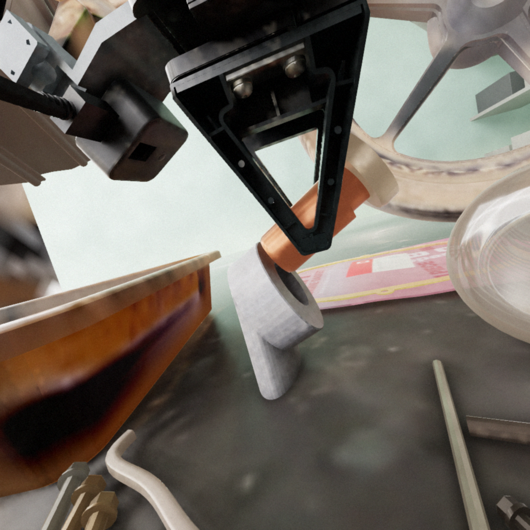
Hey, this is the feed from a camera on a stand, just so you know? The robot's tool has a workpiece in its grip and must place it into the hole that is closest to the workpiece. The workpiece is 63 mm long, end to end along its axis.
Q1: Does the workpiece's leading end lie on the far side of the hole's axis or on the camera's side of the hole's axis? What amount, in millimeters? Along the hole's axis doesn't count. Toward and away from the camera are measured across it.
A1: Can't tell exactly from this view: somewhere between 9.0 mm to the camera's side and 1.0 mm to the far side. I'd look again from closer, or from another side.
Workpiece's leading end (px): [276, 255]
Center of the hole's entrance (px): [291, 282]
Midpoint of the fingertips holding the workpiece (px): [310, 242]
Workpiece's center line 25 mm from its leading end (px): [311, 223]
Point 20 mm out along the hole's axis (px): [320, 261]
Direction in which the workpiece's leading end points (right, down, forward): [-0.70, 0.65, 0.28]
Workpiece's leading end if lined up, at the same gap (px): [296, 278]
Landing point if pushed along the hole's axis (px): [270, 259]
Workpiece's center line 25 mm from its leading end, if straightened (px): [313, 226]
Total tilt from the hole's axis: 4 degrees
